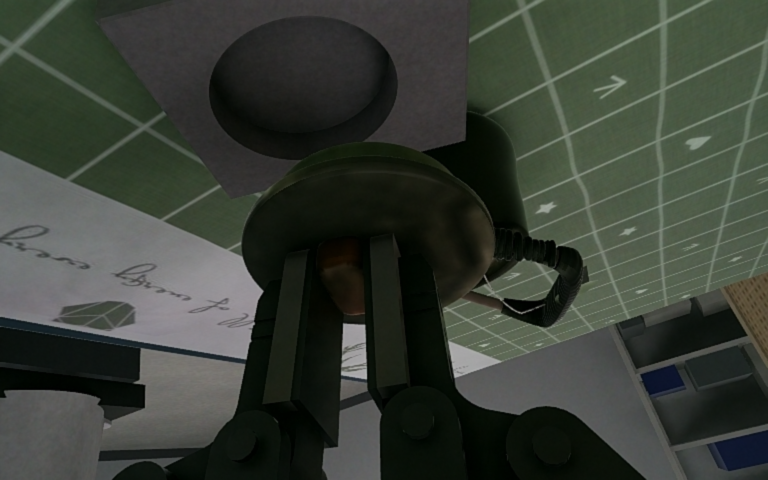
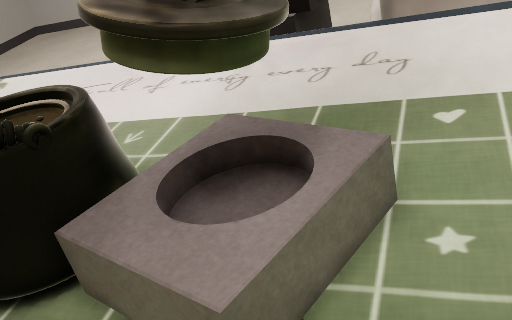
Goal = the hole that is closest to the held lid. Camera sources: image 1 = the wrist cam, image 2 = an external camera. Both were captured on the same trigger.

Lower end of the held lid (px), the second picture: (187, 45)
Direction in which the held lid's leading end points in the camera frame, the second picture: [-0.03, 0.86, 0.51]
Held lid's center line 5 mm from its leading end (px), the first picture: (369, 232)
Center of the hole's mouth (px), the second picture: (234, 174)
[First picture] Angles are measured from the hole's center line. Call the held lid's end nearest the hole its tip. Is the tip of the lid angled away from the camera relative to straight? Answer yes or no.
yes
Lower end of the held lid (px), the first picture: (368, 217)
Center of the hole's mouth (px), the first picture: (307, 99)
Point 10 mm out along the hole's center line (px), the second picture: (227, 151)
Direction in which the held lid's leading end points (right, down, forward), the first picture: [-0.04, -0.76, 0.65]
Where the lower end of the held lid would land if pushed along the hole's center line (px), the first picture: (334, 71)
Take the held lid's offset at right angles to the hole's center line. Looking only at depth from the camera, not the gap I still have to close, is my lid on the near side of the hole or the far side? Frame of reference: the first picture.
It's on the near side.
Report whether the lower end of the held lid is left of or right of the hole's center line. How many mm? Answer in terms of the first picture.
10.3 mm right
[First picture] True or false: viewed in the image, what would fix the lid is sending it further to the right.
False
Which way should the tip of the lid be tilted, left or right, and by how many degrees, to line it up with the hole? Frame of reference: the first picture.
Left, 9 degrees
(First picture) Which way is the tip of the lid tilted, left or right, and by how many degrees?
Right, 9 degrees
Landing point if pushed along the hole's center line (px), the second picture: (231, 195)
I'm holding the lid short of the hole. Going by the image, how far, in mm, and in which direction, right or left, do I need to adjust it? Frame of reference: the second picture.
2.9 mm, right
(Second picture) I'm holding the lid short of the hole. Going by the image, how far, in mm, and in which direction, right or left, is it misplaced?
2.9 mm, left
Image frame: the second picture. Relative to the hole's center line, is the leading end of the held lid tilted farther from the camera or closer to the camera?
Farther
